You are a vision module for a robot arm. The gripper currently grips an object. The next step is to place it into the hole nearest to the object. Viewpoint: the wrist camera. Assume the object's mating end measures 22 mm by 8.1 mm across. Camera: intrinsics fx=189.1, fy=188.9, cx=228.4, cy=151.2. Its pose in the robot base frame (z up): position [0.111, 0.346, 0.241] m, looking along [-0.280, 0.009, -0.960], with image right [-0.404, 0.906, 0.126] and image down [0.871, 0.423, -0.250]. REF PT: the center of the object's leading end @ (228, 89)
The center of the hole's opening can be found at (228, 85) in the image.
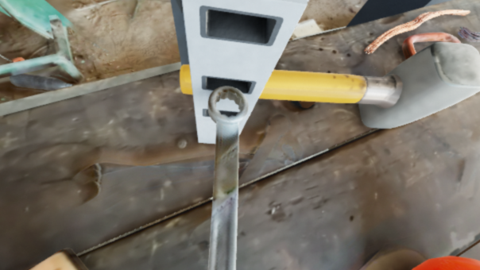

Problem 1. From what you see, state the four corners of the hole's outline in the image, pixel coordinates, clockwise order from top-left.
(205, 77), (252, 82), (248, 93), (205, 88)
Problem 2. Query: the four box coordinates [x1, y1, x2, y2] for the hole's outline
[205, 77, 252, 93]
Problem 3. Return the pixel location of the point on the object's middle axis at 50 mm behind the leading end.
(223, 177)
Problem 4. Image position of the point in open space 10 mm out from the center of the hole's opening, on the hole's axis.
(227, 101)
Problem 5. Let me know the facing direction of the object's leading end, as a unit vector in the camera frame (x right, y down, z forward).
[0.05, -0.96, 0.28]
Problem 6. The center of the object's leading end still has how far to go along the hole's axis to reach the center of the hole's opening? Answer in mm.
0.3 mm
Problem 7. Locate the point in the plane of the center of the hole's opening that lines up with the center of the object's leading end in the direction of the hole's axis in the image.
(228, 89)
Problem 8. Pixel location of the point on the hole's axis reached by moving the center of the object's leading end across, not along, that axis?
(228, 86)
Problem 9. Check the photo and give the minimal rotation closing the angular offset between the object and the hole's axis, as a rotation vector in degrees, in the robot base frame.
[0, 1, 1]
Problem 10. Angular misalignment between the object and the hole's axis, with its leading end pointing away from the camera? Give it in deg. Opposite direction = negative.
1
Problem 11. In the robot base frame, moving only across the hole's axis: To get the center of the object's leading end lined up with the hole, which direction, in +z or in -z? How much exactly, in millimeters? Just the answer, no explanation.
+z, 3.5 mm
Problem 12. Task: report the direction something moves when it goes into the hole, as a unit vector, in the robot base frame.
[-0.93, -0.37, 0.00]
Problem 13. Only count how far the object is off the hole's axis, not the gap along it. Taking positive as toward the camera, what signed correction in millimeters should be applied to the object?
+3.5 mm
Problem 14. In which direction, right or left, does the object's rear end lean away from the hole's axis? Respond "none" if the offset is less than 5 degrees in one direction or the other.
none
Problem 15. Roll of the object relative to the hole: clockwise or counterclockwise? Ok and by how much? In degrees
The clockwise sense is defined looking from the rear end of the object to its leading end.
Clockwise, 1 degree
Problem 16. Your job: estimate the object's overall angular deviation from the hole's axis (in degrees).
1 degree
